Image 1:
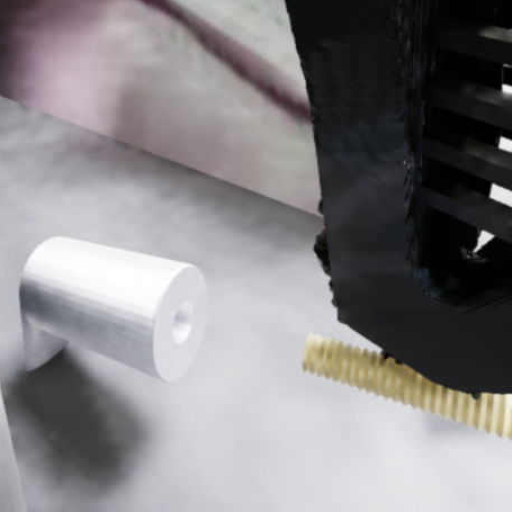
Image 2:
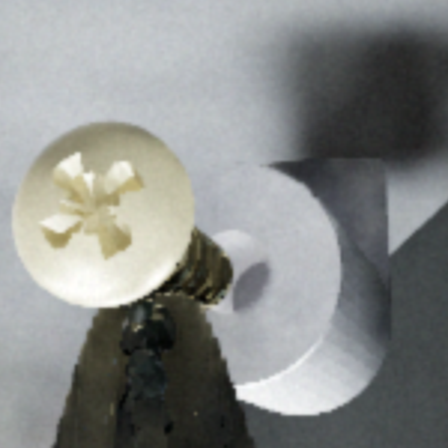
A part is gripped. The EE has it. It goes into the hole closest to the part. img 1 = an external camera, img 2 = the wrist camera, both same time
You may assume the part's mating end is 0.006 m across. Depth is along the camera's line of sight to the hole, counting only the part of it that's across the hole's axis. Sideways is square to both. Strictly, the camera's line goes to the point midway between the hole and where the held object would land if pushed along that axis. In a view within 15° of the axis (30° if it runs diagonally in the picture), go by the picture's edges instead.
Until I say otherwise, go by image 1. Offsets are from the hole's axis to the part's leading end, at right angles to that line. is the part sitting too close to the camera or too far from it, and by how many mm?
too close to the camera, 4.8 mm
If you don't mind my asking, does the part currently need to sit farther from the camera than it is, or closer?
farther
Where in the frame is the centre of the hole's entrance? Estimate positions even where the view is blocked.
(183, 322)
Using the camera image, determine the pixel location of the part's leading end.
(308, 352)
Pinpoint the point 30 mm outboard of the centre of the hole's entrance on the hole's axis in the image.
(369, 381)
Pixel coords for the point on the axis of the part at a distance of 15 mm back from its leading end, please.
(436, 391)
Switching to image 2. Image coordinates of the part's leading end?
(197, 274)
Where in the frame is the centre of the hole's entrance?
(230, 271)
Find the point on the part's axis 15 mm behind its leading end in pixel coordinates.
(145, 241)
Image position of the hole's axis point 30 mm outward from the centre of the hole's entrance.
(137, 206)
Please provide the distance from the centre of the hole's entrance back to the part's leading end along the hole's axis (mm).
22.4
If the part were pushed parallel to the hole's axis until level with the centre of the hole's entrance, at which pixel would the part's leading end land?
(258, 313)
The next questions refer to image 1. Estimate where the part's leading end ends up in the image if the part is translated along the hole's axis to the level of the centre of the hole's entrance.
(174, 311)
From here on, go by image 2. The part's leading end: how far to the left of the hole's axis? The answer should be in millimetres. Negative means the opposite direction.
-2.8
